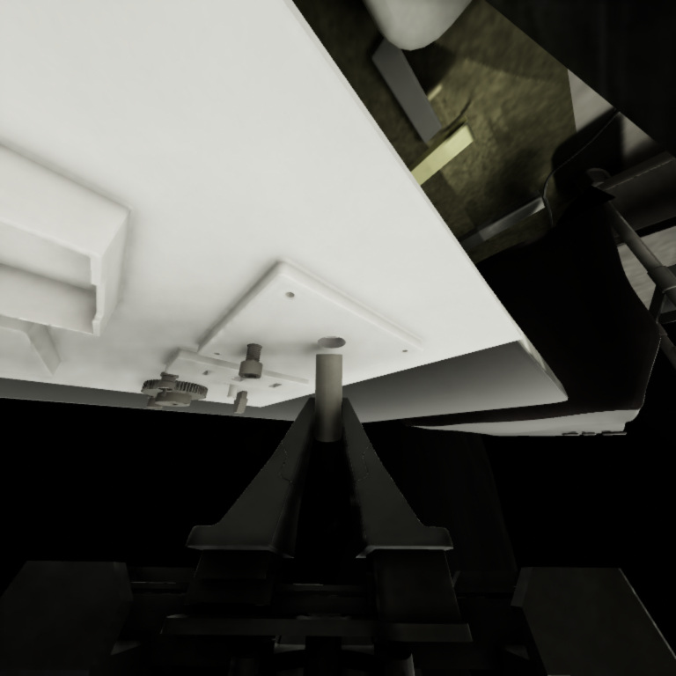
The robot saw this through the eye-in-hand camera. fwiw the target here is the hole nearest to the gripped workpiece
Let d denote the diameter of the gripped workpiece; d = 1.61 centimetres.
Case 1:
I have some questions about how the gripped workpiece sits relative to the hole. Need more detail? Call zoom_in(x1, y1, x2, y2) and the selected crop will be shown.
zoom_in(270, 270, 430, 430)
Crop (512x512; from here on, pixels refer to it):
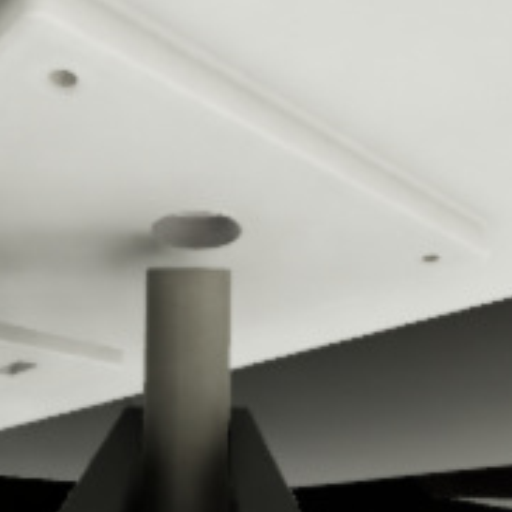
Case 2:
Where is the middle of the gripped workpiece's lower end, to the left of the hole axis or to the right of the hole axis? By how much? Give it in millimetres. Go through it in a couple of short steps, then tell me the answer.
Leading end at (188, 268), hole at (195, 231)
Gap along the axis ≈ 6.9 mm
Pushed straight in, it lands at (189, 235)
Its miss has a component of 6.7 px to the left
Scale that way ≈ 5.18 px/mm
Offset = 6.7 / 5.18 = 1.3 mm
So: left, 1.3 mm
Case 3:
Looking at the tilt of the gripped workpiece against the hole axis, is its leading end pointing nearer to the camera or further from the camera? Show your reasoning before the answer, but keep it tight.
If it were straight, the gripped workpiece would be seen about 68° from end-on
It's seen about 90° from end-on
Its rear end leans 90 - 68 = 22° further from the camera, so its leading end points nearer to the camera
So: nearer
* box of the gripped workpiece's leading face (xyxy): [146, 267, 231, 268]
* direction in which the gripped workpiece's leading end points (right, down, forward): [0.01, -1.00, 0.08]
